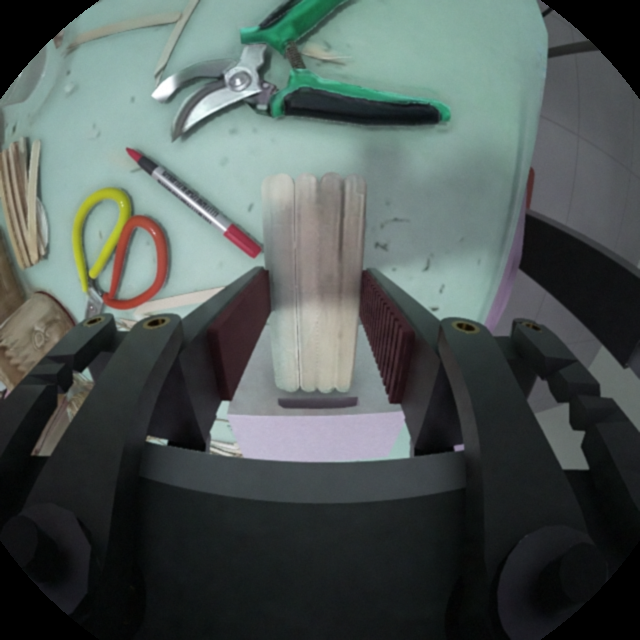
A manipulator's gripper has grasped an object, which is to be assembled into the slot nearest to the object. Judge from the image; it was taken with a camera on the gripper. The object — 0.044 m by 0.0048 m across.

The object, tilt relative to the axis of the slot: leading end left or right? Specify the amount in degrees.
Right, 1 degree
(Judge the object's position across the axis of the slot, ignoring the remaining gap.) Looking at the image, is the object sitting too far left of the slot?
Yes
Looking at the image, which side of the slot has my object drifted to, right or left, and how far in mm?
Left, 2.9 mm
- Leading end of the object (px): [314, 390]
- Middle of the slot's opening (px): [318, 403]
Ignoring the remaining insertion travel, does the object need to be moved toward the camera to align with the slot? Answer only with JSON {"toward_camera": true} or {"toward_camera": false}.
{"toward_camera": true}
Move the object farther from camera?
No
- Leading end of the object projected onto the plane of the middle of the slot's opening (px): [314, 393]
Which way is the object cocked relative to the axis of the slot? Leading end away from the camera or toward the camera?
Toward
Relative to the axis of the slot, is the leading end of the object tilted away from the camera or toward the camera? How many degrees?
Toward, 7 degrees
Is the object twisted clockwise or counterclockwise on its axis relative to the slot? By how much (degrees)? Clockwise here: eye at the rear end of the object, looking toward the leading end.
Clockwise, 3 degrees
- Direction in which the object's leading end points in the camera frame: [-0.01, 0.89, 0.46]
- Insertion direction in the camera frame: [-0.03, 0.82, 0.57]
